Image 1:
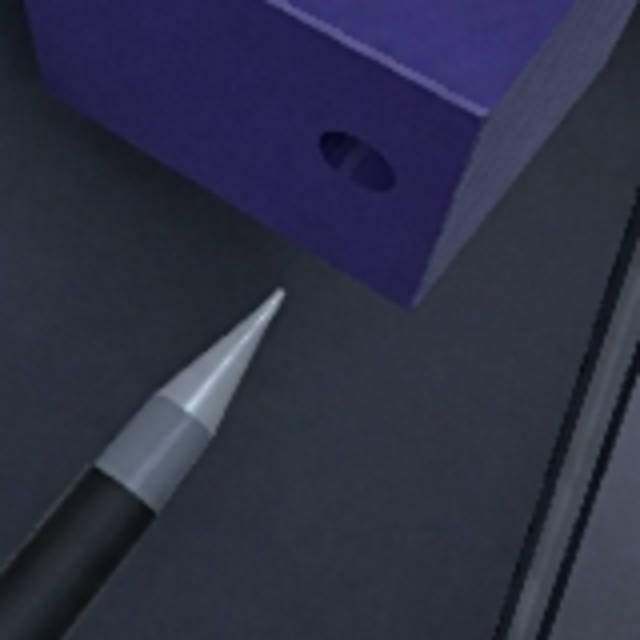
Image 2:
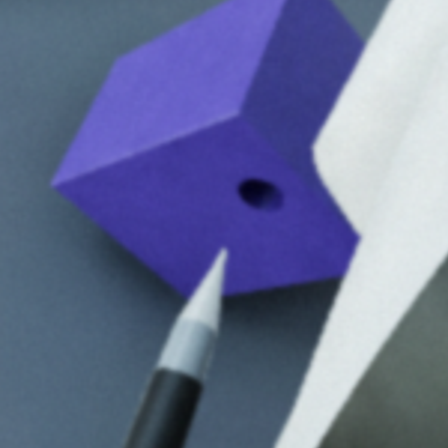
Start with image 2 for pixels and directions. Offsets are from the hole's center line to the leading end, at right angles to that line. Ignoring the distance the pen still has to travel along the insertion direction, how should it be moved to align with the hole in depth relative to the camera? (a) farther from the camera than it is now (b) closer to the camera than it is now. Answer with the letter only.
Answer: a
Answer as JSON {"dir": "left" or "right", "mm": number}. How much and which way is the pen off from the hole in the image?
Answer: {"dir": "left", "mm": 2.6}
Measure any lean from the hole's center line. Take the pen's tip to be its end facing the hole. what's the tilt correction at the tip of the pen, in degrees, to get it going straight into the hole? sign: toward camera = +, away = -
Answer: -2°
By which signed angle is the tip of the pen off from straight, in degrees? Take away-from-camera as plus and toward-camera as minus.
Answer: -2°
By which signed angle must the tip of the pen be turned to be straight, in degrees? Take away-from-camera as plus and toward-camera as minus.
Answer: +2°
